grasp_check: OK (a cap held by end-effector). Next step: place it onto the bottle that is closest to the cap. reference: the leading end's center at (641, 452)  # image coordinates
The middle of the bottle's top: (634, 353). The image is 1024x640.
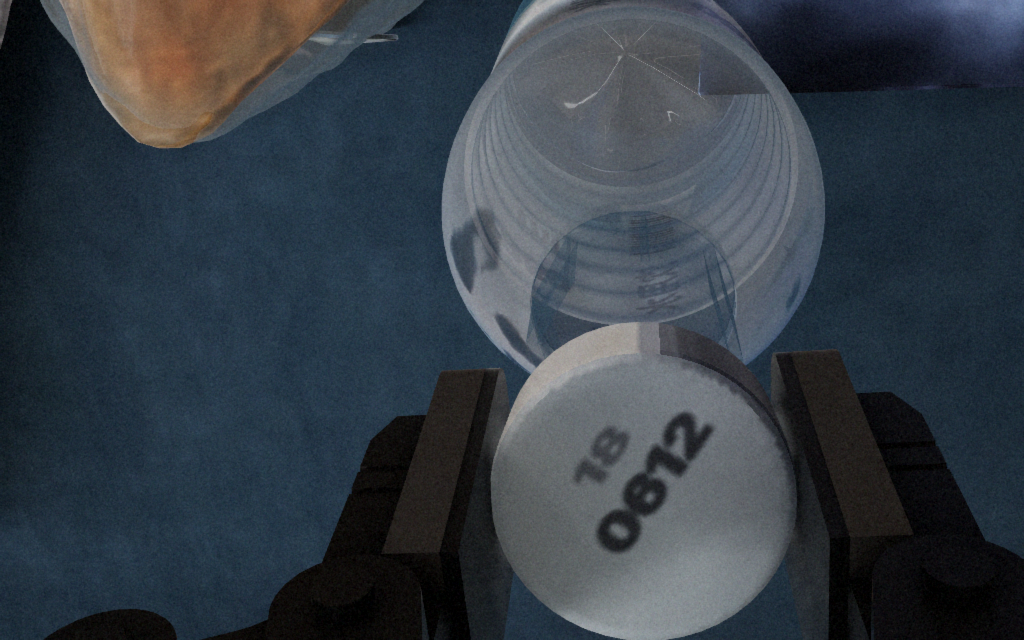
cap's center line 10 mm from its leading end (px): (641, 483)
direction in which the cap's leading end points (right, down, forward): [0.11, -0.21, 0.97]
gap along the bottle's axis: 9.7 mm
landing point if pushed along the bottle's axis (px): (640, 408)
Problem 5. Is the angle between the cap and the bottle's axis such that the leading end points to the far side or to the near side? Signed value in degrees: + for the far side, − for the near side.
14
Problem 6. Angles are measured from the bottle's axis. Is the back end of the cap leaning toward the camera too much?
Yes
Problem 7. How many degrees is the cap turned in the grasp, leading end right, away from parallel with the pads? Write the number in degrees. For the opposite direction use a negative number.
0
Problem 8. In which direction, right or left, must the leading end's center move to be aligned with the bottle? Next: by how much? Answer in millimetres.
0.5 mm left
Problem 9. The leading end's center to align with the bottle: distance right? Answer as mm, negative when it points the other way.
-0.5
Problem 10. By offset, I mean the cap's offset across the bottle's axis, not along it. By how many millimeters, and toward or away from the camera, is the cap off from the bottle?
7.4 mm away from the camera.
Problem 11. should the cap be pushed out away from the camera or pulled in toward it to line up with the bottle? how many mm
pulled in toward the camera, 7.4 mm
